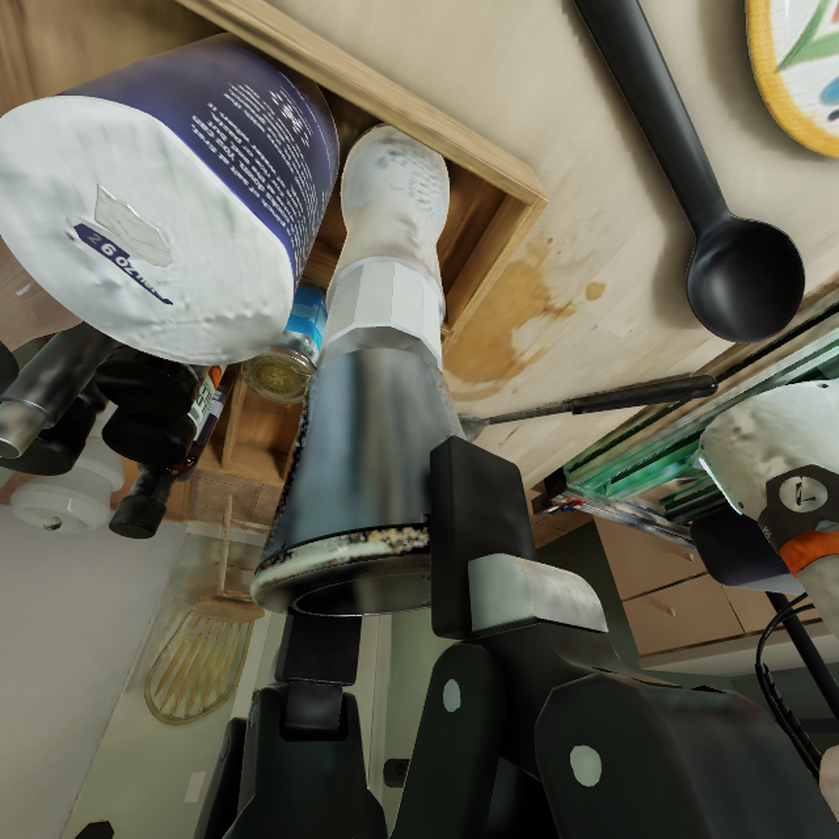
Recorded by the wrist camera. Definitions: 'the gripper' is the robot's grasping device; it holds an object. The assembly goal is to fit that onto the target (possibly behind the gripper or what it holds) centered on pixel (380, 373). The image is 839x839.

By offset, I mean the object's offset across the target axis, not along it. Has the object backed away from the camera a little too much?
Yes
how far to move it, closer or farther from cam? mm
closer, 6.5 mm
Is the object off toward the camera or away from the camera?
away from the camera
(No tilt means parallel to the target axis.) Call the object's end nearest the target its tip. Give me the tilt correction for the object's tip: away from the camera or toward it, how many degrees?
Away from the camera, 4°
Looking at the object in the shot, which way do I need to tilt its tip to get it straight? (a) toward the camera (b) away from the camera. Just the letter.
b
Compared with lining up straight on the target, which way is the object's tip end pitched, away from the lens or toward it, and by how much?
Toward the lens, 4°
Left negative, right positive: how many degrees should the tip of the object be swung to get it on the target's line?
7°
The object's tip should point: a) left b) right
b
